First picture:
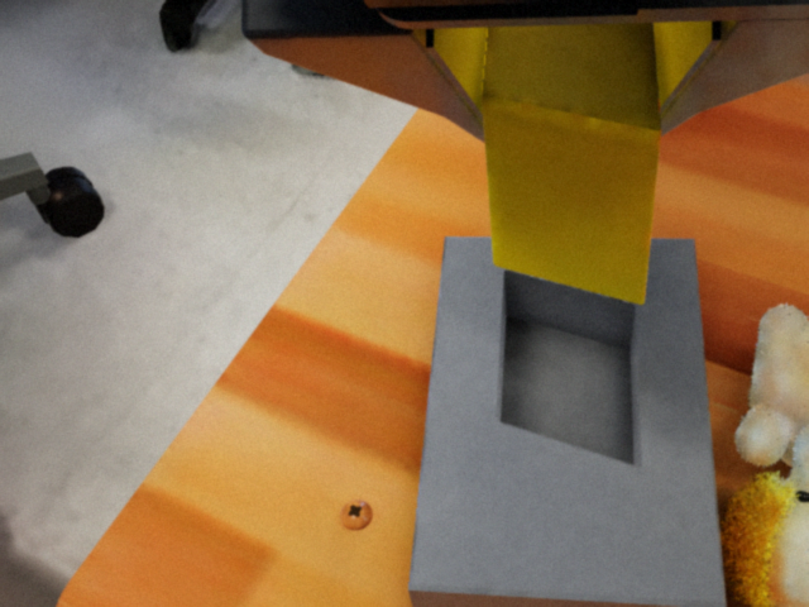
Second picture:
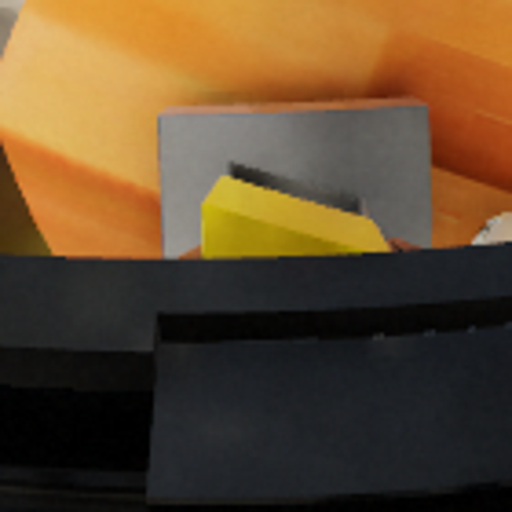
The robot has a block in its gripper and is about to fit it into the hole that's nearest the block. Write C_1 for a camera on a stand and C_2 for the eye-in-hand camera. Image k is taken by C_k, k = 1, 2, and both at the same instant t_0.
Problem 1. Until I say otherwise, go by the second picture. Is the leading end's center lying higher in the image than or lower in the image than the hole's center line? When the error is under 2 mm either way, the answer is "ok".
higher
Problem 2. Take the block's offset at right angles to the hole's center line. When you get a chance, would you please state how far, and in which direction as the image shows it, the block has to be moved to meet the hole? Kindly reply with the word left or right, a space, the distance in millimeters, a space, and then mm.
right 1.2 mm
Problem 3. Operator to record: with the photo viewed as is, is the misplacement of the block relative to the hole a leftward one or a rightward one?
Leftward
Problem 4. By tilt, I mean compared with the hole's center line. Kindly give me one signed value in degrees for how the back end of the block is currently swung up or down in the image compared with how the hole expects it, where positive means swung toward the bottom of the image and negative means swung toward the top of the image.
-3°
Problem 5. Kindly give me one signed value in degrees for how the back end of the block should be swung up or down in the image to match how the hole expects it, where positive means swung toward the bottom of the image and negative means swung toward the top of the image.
+3°
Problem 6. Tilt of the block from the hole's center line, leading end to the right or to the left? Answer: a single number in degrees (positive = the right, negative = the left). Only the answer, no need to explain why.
1
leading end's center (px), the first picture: (567, 209)
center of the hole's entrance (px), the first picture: (567, 360)
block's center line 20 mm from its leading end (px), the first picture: (568, 129)
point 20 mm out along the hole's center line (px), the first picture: (569, 307)
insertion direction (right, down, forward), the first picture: [0.11, 0.60, 0.79]
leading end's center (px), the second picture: (300, 301)
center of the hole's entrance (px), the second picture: (300, 270)
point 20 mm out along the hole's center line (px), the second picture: (303, 293)
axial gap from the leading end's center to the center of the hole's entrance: 44.3 mm
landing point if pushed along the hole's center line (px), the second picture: (295, 248)
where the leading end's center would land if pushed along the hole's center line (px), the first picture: (563, 341)
